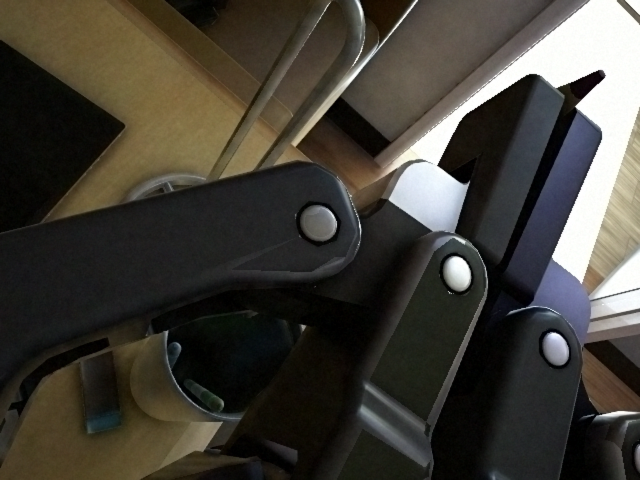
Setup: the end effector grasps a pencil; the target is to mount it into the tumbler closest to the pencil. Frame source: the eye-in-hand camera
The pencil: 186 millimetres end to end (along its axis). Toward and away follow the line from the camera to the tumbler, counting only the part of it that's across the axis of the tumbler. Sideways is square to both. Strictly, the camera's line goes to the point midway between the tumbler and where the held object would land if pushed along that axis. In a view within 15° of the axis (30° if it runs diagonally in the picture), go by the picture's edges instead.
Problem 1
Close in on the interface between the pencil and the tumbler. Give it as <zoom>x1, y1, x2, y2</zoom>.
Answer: <zoom>50, 170, 350, 470</zoom>
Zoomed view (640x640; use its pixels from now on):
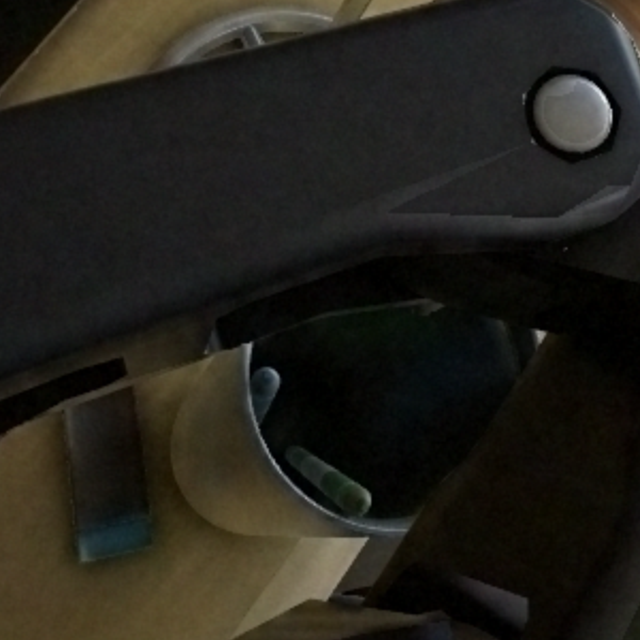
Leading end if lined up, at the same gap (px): (462,338)
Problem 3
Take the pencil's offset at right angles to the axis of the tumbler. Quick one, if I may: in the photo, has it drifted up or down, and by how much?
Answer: Up, 11.5 mm
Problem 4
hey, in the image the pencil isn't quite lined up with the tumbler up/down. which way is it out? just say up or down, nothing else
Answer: up
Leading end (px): (420,302)
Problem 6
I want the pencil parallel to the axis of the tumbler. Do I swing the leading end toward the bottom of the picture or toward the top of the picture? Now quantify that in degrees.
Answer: Unclear from this view: somewhere between 38 degrees up and 19 degrees down. A closer look or another angle would help.
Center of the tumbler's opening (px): (402,370)
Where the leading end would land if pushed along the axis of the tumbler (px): (365,338)
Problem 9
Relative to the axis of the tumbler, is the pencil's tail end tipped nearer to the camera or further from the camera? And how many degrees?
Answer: Unclear from this view: somewhere between 34 degrees nearer and 23 degrees further. A closer look or another angle would help.
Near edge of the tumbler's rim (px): (268,451)
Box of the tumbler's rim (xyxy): [250, 225, 538, 526]
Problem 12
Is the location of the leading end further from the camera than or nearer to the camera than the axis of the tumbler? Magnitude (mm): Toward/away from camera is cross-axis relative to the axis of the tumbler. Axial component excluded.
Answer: Nearer, 4.4 mm
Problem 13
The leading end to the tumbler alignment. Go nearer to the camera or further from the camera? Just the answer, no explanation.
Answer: Further
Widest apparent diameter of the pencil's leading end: 28 px
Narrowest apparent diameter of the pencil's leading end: 27 px
